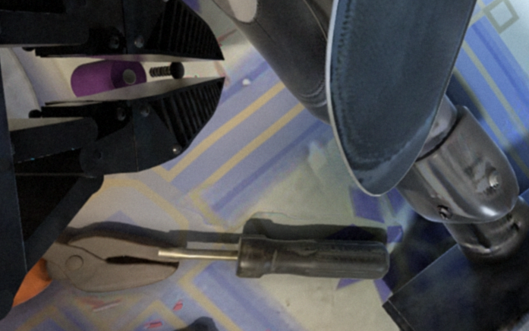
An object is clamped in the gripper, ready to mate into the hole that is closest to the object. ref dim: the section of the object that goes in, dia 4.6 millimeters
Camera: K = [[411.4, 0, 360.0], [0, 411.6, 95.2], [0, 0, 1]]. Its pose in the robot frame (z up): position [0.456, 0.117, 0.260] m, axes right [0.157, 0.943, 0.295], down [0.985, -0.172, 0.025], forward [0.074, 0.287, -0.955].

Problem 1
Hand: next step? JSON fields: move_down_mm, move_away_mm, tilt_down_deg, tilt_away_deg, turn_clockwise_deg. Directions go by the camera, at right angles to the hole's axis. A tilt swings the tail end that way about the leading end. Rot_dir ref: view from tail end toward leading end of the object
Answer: {"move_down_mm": 0.3, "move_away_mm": -3.0, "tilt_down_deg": -4, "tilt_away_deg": -6, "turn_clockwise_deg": 0}
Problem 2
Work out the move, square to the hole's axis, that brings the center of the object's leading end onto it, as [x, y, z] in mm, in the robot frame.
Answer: [0.5, -1.7, 2.4]
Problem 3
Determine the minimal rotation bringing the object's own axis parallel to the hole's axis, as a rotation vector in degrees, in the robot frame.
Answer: [7, -2, 3]
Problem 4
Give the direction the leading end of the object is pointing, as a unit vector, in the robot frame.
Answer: [-0.07, -0.88, -0.48]
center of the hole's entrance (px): (129, 76)
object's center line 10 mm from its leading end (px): (168, 70)
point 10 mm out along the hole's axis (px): (147, 73)
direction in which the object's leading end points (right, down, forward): [-0.98, 0.07, 0.20]
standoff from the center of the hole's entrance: 8.1 mm
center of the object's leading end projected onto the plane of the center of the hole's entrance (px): (134, 75)
